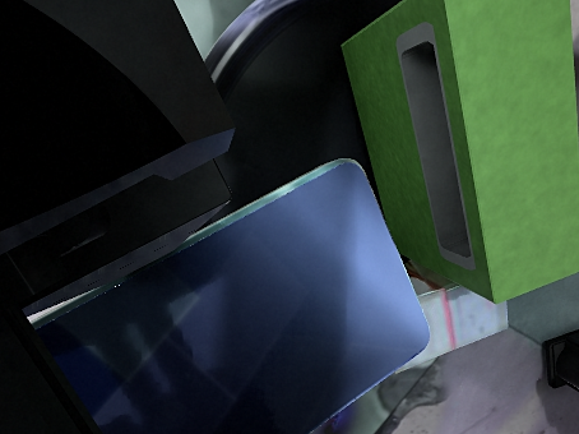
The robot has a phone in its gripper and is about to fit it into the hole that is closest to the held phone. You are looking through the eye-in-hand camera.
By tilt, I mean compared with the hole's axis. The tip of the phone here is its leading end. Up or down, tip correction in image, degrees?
Down 8°
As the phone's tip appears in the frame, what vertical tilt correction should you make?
Tip tilted down
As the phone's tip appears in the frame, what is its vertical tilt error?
Tip tilted up
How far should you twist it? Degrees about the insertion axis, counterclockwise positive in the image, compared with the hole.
-8
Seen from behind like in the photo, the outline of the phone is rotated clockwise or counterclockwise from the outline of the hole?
counterclockwise
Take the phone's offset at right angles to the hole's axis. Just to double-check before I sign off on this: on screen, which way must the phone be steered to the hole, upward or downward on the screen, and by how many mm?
Upward, 26.1 mm
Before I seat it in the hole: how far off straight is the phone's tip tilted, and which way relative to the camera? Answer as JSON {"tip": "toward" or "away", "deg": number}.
{"tip": "away", "deg": 13}
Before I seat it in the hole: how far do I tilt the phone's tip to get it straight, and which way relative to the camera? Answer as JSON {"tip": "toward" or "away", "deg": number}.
{"tip": "toward", "deg": 13}
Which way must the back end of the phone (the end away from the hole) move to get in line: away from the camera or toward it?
Away from the camera
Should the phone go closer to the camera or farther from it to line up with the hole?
Farther
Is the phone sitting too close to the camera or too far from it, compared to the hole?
Too close
